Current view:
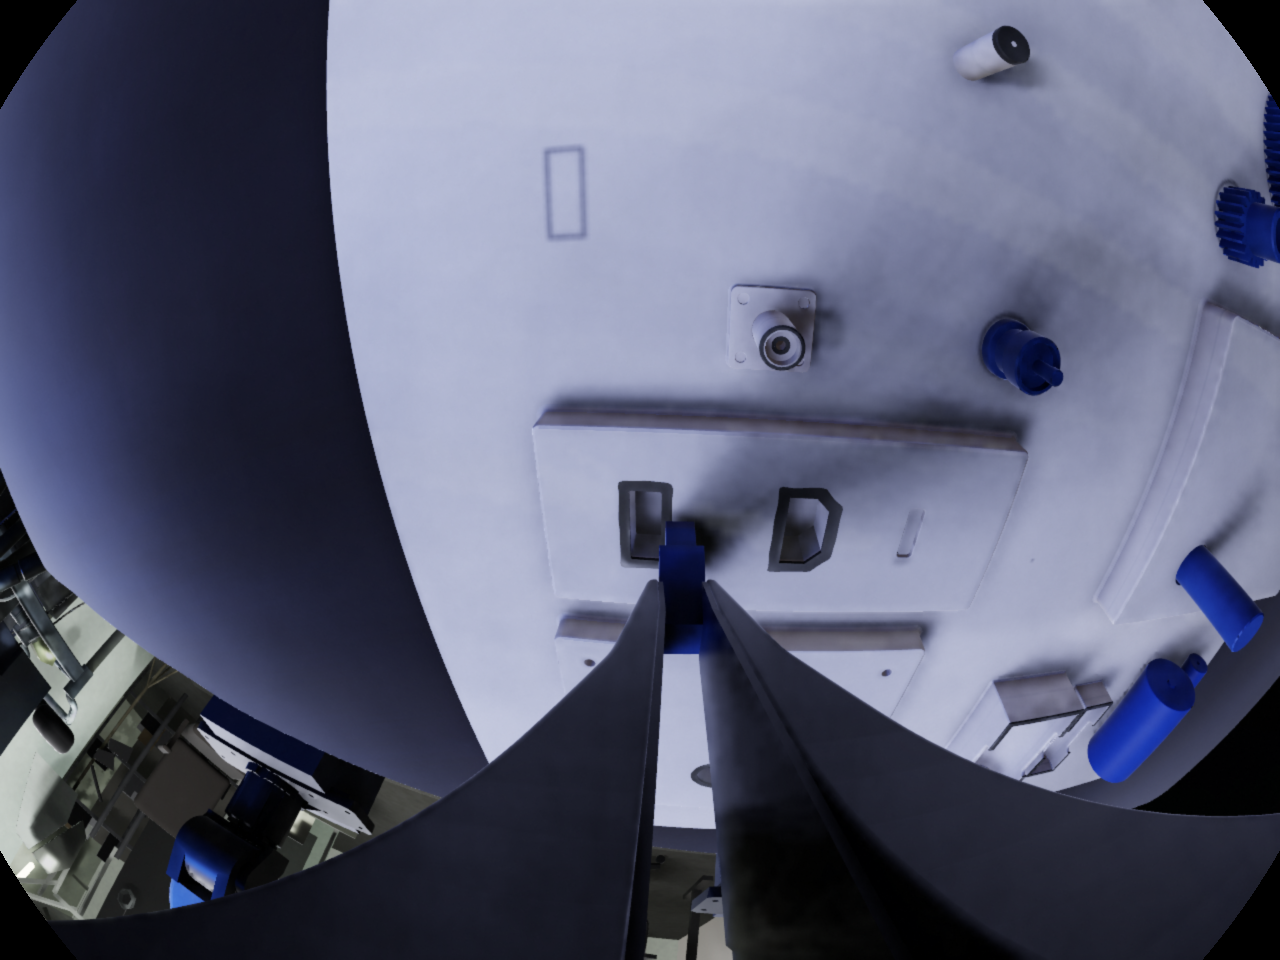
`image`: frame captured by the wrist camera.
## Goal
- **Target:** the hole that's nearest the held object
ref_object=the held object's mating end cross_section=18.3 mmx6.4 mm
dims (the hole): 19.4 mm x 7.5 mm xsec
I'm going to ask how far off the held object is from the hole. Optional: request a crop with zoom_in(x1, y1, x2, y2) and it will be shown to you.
zoom_in(580, 450, 830, 700)
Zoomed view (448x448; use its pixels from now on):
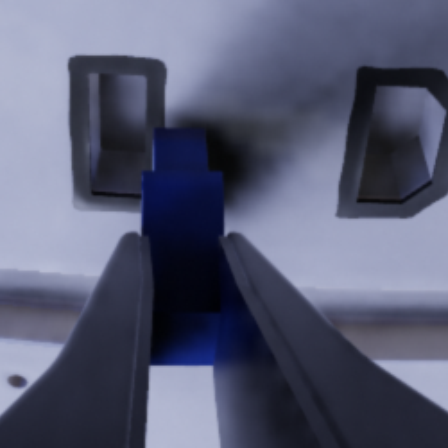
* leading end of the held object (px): (176, 182)
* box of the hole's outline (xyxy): [87, 72, 147, 199]
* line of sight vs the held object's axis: 42°
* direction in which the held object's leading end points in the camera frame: [0.03, -0.56, 0.83]
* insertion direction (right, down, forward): [0.12, -0.49, 0.86]
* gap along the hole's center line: 1 mm
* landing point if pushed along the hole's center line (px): (177, 177)
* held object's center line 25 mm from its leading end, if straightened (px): (163, 320)

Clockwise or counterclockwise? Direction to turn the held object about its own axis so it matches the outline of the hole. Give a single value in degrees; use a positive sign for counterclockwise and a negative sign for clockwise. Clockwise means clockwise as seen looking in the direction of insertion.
0

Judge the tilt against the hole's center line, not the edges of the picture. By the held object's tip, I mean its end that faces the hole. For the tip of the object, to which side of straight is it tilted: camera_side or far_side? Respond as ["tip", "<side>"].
["tip", "camera_side"]

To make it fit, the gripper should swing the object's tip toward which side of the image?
Right

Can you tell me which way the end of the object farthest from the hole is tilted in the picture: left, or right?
Right

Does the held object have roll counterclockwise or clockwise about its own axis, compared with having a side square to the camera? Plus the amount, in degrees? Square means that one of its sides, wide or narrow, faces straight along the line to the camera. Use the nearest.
clockwise, 4°

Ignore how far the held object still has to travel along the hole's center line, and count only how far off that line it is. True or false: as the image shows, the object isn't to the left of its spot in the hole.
True

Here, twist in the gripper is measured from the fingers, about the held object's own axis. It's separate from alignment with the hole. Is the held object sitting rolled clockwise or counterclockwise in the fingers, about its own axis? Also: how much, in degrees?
0°

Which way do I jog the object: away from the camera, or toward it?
toward

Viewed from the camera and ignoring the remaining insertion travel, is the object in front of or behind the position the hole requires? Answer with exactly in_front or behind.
behind
